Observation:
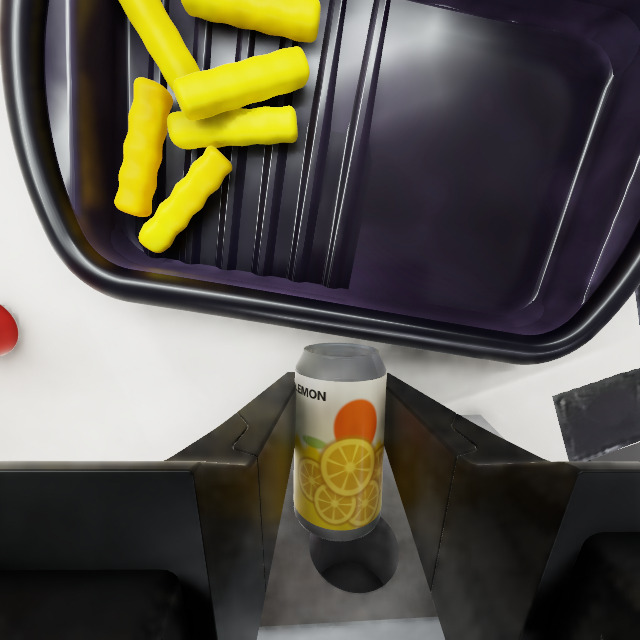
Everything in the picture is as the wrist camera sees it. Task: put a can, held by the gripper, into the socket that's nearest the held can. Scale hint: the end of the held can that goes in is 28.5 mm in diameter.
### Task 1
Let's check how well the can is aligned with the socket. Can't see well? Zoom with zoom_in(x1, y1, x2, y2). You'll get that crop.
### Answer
zoom_in(210, 290, 560, 640)
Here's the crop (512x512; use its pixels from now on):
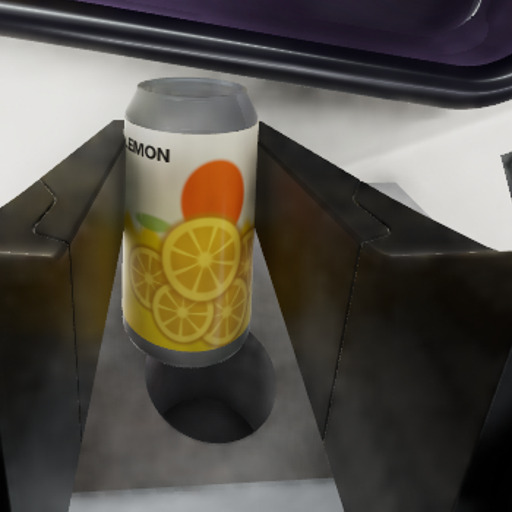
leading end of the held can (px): [185, 319]
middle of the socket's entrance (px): [209, 370]
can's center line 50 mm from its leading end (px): [191, 98]
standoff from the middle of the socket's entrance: 0.0111 m
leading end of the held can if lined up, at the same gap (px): [211, 330]
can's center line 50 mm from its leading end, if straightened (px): [191, 111]
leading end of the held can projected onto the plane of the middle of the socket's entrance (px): [184, 358]
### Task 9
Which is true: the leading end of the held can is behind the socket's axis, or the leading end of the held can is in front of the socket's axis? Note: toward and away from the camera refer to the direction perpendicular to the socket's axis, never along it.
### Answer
behind
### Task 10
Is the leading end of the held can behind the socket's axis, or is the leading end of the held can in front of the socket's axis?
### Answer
behind
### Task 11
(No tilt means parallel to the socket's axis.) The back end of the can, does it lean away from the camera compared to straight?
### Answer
Yes
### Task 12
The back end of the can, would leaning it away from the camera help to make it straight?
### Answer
No
